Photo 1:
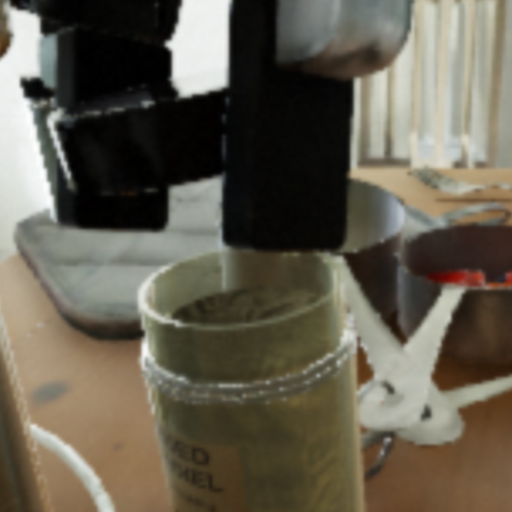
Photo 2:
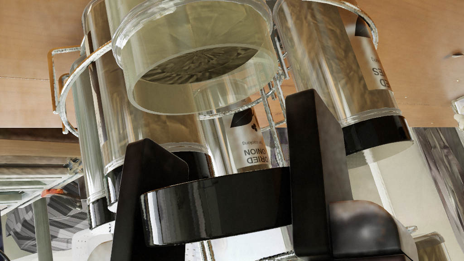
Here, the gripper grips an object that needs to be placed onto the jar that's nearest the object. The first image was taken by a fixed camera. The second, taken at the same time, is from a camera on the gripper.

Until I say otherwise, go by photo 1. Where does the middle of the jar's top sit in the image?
(241, 281)
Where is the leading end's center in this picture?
(197, 155)
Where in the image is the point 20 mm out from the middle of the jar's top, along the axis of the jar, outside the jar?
(229, 182)
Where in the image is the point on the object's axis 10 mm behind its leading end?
(182, 99)
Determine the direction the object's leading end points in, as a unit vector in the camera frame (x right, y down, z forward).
[0.19, 0.90, 0.39]
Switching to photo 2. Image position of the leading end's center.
(227, 182)
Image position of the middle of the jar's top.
(204, 84)
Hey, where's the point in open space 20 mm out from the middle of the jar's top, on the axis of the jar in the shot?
(222, 156)
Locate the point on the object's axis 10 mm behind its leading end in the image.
(234, 221)
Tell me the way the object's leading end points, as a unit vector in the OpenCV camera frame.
[-0.17, -0.97, 0.19]
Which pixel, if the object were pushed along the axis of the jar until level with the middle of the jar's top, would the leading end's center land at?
(206, 92)
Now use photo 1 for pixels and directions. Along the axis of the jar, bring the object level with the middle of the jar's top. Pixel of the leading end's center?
(216, 286)
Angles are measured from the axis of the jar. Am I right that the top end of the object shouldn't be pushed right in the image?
No
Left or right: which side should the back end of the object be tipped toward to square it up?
Right
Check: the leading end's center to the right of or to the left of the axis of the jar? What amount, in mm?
left, 5 mm
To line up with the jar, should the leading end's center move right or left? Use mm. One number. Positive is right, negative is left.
5
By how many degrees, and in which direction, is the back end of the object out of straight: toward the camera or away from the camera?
3°, away from the camera
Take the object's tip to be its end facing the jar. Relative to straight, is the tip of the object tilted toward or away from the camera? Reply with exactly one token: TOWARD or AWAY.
TOWARD
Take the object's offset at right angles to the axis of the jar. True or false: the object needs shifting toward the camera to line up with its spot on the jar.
False
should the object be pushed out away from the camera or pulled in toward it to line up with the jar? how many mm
pushed out away from the camera, 1 mm
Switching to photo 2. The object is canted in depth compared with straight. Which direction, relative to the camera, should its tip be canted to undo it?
Away from the camera
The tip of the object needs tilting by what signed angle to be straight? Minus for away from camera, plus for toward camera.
-6°
